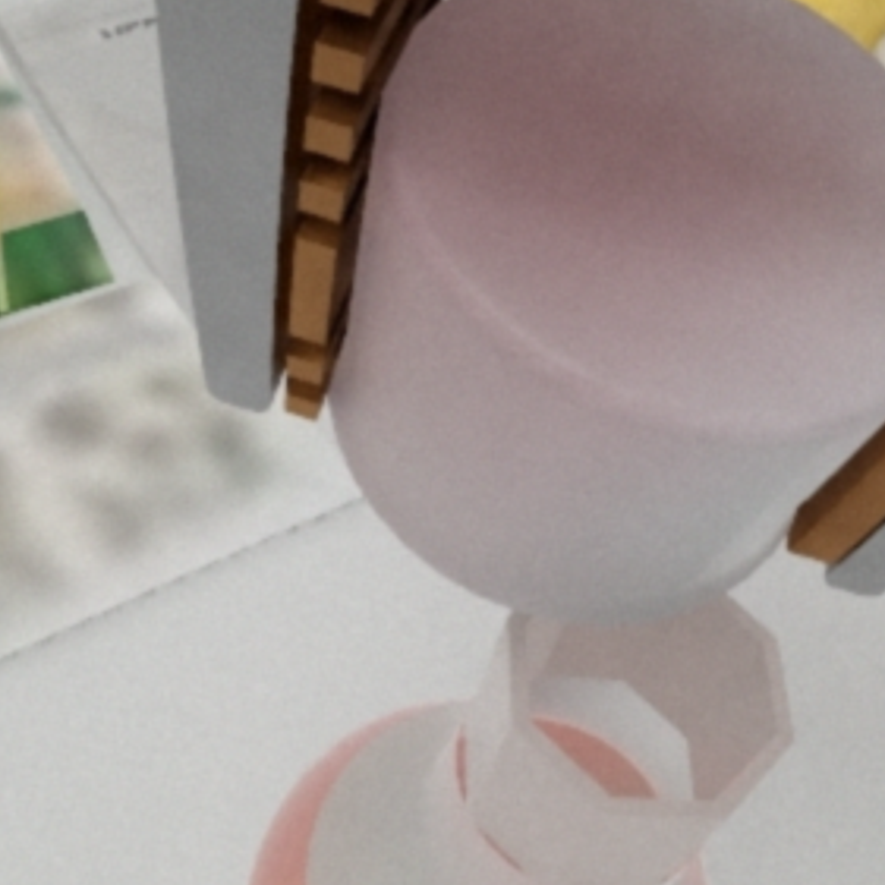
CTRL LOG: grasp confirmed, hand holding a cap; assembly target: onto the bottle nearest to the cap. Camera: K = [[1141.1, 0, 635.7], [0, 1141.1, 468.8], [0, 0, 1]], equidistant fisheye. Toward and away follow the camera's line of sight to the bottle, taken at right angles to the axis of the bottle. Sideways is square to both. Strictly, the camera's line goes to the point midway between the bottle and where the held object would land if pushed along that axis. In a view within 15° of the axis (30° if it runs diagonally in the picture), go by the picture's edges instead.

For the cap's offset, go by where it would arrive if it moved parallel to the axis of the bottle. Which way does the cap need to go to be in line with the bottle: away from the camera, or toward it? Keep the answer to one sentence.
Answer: It needs to go toward the camera.

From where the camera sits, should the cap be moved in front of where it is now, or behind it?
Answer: in front

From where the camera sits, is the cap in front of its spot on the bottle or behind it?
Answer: behind

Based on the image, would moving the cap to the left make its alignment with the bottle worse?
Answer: Yes

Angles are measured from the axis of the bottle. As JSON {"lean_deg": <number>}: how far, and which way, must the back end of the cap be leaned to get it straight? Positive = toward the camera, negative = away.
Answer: {"lean_deg": -12.4}
